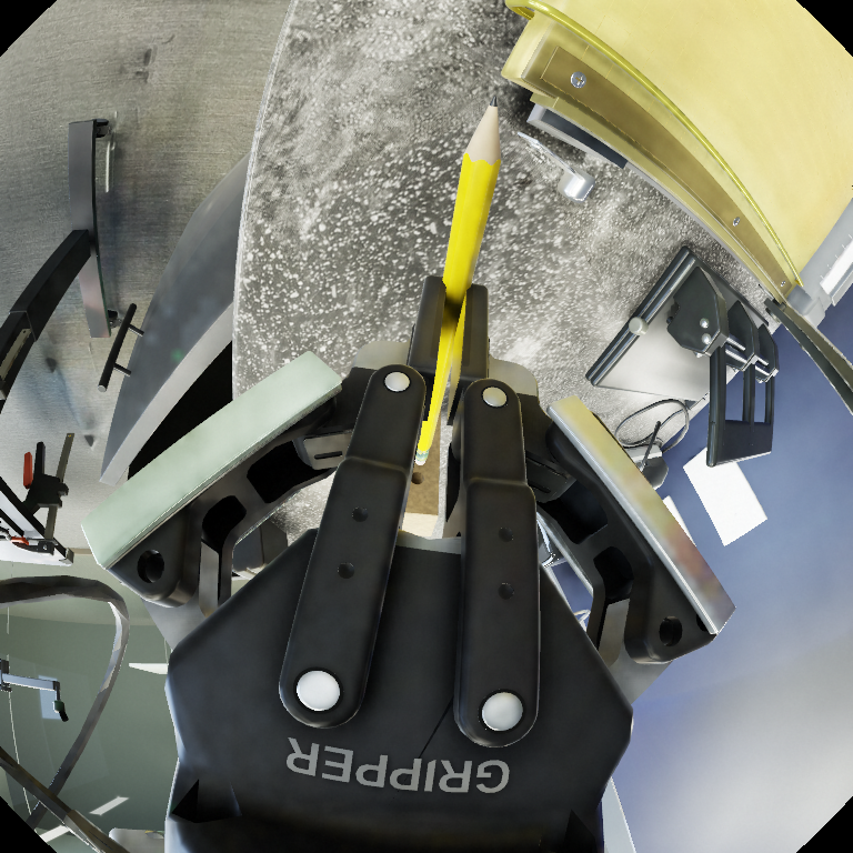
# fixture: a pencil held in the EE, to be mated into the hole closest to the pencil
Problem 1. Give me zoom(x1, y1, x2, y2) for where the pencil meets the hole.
zoom(360, 400, 480, 520)
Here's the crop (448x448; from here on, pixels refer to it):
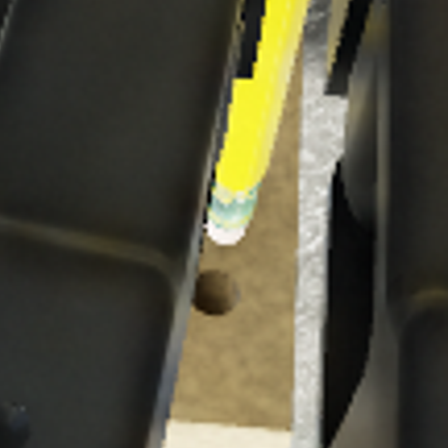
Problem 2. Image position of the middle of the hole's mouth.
[214, 293]
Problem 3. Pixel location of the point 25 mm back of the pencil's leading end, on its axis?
[238, 163]
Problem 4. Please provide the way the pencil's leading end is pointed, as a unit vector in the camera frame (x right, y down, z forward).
[-0.09, 0.43, 0.90]
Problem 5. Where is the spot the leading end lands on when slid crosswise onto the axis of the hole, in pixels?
[230, 211]
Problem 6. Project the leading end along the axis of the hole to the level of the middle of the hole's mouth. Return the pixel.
[209, 307]
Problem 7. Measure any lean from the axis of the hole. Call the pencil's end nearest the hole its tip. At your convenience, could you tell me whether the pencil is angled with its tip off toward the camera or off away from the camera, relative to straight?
Away
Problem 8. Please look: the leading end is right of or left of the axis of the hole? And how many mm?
0 mm
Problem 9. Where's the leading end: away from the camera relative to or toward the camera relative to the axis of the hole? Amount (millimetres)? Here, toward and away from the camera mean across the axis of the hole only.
3 mm toward
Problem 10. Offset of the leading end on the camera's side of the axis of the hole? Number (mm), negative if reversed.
3
